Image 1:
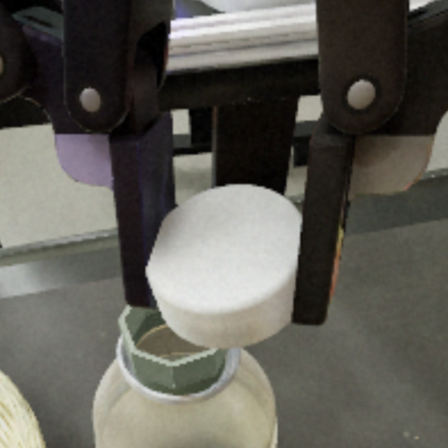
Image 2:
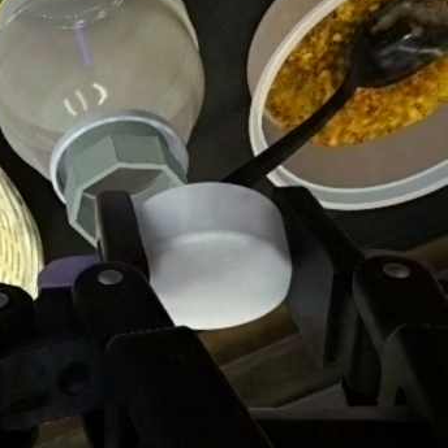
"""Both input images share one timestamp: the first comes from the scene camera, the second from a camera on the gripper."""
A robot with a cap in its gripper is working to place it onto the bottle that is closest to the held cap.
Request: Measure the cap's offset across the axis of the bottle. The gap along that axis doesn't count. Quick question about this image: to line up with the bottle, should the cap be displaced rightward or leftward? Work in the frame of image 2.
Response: It should be displaced leftward.
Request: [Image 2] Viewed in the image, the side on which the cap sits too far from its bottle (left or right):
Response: Right
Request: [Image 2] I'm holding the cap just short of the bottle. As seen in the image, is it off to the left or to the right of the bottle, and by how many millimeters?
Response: To the right, 13 mm
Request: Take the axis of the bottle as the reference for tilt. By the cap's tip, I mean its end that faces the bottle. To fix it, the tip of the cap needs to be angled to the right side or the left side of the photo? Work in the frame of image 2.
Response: It needs to be angled to the left side.
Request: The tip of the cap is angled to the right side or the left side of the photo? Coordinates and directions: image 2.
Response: It is angled to the right side.
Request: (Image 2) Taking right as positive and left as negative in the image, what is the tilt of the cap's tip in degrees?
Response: 11°
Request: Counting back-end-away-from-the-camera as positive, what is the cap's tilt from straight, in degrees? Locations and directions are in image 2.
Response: 3 degrees
